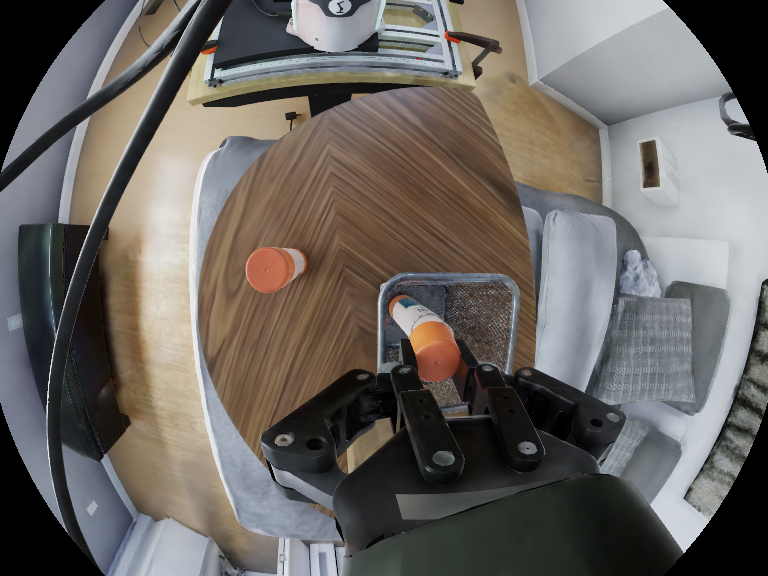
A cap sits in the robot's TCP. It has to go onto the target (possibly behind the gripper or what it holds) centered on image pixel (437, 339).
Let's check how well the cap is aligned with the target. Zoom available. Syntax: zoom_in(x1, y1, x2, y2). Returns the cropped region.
zoom_in(380, 290, 480, 390)
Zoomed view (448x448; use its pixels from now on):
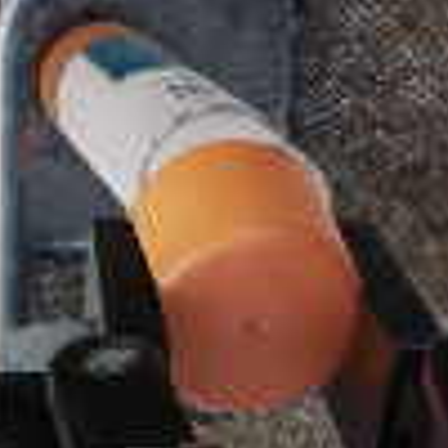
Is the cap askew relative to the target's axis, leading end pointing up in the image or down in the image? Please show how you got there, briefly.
Leading end at (225, 229)
20 mm back along its center line: (251, 308)
If it were straight, that would be at (279, 280)
The difference has a component of 27.5 px down in the image
At about 7.56 px/mm, that's 27.5 / 7.56 = 3.6 mm
Its rear end leans asin(3.6 / 20) = 10° that way, so its leading end points up in the image
So: Up
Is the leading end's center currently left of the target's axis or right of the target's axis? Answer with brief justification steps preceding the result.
Leading end at (225, 229), target at (258, 221)
Gap along the axis ≈ 11.1 mm
Pushed straight on, it lands at (200, 206)
Its miss has a component of 59.2 px left
Scale that way ≈ 6.43 px/mm
Offset = 59.2 / 6.43 = 9.2 mm
So: Left
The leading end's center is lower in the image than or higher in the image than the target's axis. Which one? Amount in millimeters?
Higher, 3.1 mm
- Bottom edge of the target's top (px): (254, 297)
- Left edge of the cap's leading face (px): (125, 229)
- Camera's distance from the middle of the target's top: 18.5 cm
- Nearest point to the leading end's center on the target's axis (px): (286, 245)
